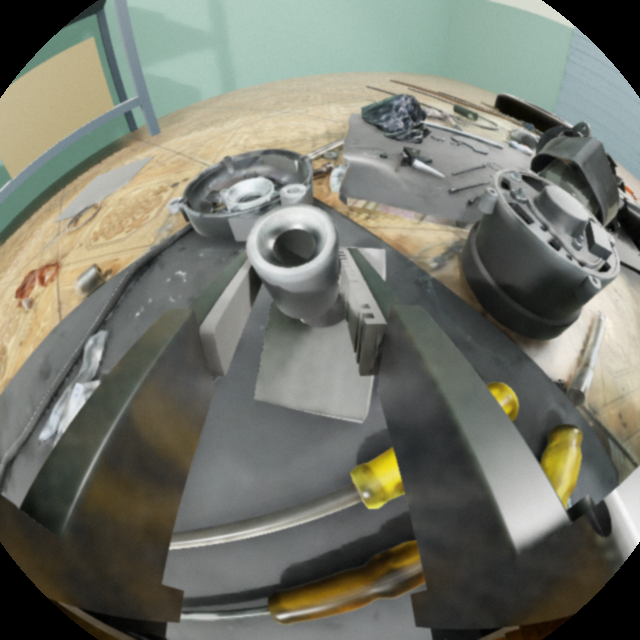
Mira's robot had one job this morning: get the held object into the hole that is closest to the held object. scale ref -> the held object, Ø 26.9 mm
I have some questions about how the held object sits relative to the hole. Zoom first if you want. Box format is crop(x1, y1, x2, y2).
crop(210, 190, 380, 360)
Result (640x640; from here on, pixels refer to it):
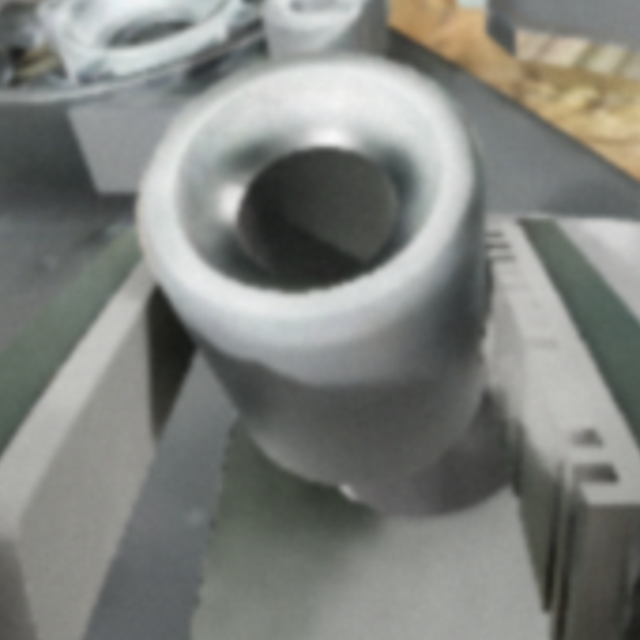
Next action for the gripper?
Tilt the held object's back end 10° left and 3° down in the image, pivoting on its leading end. Move the held object 5 mm right. Then guide it straight in.
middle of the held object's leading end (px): (358, 365)
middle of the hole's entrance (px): (426, 391)
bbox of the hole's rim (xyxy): [304, 274, 555, 518]
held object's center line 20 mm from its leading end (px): (332, 270)
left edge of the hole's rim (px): (303, 401)
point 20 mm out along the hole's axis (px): (379, 320)
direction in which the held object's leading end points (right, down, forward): [0.06, 0.30, 0.95]
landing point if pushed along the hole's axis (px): (380, 393)
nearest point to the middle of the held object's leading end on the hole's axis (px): (407, 362)
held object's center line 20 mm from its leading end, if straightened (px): (294, 284)
